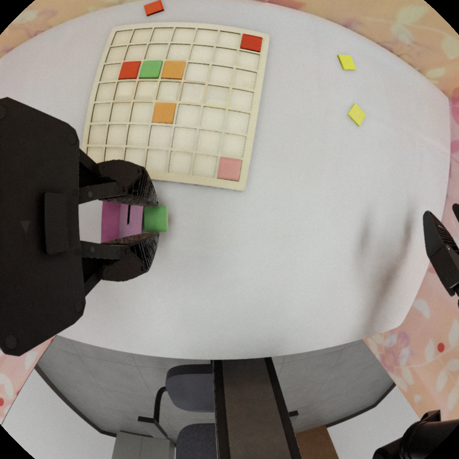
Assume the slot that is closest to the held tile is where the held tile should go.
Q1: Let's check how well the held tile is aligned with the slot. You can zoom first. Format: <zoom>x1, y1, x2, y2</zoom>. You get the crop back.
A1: <zoom>100, 170, 200, 270</zoom>
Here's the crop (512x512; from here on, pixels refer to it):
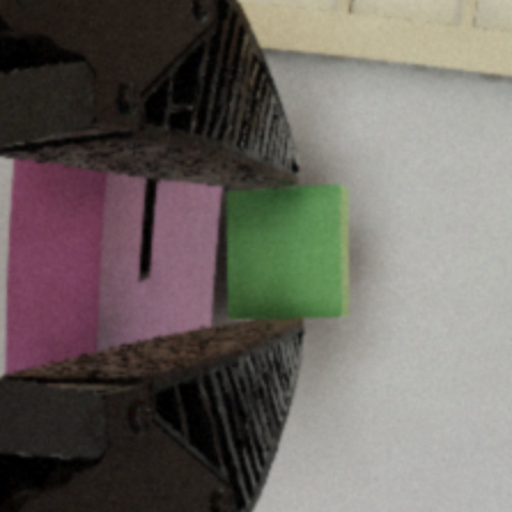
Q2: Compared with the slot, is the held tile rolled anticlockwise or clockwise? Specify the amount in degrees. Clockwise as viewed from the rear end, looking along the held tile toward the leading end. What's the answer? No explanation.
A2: Clockwise, 8°
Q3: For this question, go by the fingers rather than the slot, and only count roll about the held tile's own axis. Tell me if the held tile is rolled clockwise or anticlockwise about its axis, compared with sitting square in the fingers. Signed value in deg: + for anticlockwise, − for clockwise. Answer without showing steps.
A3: -2
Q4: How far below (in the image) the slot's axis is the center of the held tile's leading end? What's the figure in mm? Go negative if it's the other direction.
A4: 7.7
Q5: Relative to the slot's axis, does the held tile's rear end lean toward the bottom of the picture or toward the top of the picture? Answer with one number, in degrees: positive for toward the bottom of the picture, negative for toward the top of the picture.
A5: -8
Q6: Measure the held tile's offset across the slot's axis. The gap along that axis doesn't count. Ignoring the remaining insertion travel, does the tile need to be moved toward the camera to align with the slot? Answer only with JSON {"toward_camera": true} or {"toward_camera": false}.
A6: {"toward_camera": true}
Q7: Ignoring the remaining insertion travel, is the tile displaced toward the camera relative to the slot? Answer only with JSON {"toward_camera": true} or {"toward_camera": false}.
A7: {"toward_camera": false}
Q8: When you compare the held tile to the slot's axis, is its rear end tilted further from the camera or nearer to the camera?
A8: Nearer
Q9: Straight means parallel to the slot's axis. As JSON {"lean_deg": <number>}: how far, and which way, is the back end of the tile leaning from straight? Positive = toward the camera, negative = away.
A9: {"lean_deg": 14}
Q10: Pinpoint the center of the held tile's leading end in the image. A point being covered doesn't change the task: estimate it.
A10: (231, 255)
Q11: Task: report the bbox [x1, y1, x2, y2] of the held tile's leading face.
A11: [226, 191, 237, 319]
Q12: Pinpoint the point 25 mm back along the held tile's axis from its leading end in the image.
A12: (343, 250)
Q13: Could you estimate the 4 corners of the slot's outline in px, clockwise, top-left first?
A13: (150, 136), (161, 135), (149, 271), (139, 276)
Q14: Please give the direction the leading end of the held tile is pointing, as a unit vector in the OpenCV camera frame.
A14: [-0.99, 0.02, 0.12]
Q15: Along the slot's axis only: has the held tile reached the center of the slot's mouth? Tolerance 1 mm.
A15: No
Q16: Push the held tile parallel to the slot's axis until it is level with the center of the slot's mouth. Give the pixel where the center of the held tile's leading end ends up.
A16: (152, 244)
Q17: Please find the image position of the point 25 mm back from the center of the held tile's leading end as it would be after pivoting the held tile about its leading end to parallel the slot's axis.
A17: (351, 270)
